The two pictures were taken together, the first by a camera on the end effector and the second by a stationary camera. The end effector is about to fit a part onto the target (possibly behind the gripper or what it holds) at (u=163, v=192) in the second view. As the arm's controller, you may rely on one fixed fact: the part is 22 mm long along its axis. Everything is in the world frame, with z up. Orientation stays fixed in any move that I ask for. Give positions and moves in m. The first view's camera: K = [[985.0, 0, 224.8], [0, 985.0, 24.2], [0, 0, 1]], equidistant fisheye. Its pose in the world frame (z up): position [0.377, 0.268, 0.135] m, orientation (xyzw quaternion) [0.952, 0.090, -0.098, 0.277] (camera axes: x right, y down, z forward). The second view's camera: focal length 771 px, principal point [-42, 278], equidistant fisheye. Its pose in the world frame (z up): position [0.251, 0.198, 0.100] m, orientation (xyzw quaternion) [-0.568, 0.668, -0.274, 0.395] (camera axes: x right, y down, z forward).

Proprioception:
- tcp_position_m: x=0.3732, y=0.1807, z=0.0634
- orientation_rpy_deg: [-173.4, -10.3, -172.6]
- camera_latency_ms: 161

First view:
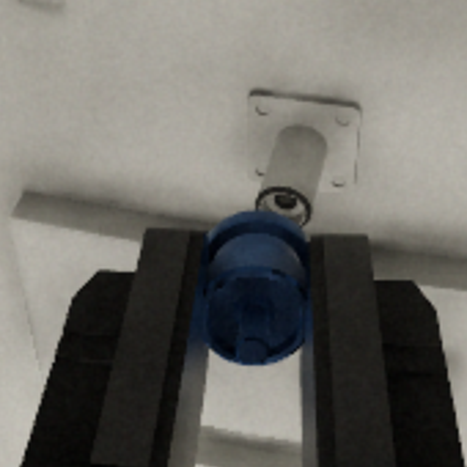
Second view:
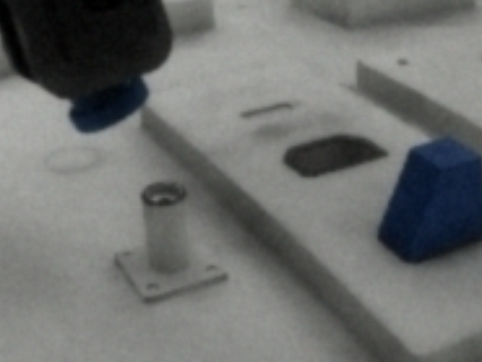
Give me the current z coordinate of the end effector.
0.0634 m
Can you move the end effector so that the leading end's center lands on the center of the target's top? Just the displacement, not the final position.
x=0.0009, y=-0.0074, z=-0.0178
